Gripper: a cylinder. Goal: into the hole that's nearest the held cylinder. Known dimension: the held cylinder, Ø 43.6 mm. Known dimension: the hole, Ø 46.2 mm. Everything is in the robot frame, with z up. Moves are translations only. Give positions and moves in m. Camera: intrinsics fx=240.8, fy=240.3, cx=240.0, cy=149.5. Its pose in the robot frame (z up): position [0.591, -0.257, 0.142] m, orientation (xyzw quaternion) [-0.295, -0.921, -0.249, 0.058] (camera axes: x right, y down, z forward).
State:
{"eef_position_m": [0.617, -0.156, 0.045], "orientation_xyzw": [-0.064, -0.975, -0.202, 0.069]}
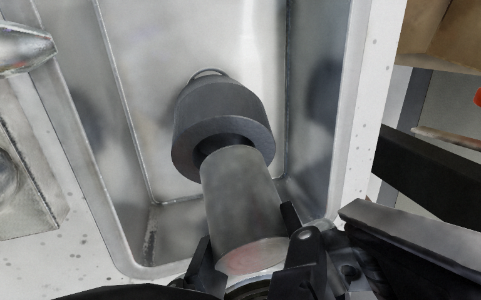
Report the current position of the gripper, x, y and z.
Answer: [0.617, -0.156, 0.045]

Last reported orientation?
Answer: [-0.064, -0.975, -0.202, 0.069]

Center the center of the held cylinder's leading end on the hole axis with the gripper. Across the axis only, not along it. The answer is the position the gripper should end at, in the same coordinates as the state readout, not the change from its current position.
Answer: [0.622, -0.155, 0.043]
